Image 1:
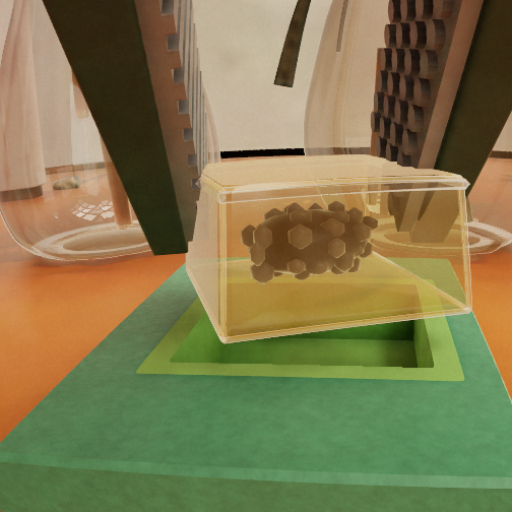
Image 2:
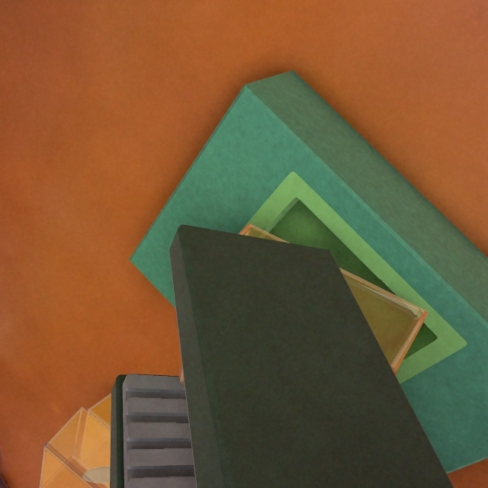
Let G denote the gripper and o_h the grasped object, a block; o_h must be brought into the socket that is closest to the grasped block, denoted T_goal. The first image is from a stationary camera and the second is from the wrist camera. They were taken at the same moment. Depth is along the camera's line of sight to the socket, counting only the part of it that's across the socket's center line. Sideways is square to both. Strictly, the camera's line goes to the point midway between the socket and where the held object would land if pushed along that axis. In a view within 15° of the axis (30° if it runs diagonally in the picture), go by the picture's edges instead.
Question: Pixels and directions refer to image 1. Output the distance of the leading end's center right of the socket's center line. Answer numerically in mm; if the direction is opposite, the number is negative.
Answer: 0.2
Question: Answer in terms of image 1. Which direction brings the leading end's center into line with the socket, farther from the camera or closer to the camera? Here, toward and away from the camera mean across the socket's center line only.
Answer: farther
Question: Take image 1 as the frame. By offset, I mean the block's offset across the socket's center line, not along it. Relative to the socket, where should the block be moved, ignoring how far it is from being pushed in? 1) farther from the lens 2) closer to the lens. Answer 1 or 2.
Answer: 1
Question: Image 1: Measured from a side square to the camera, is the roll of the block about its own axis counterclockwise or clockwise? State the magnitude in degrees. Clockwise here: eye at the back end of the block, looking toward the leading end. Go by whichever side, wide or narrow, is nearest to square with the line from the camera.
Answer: 17° counterclockwise
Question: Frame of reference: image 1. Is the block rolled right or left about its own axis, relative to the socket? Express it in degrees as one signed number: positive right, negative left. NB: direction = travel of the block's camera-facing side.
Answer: 23
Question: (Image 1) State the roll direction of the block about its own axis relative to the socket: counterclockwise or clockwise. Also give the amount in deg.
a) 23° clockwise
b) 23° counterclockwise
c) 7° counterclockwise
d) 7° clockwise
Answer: b
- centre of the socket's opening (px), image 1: (311,316)
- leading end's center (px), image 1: (312,288)
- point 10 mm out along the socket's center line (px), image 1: (309,243)
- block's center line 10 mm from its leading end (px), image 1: (310,212)
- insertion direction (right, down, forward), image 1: [0.06, 0.90, 0.44]
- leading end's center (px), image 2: (307,329)
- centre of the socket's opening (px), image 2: (310,312)
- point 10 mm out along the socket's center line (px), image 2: (287,341)
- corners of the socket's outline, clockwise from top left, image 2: (295,195), (439,338), (322,409), (209,291)
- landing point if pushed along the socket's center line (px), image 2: (317,317)
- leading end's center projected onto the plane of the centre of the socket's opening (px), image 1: (313,320)
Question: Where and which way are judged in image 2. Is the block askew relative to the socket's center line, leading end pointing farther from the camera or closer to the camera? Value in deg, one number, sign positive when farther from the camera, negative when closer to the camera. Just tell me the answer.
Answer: 0
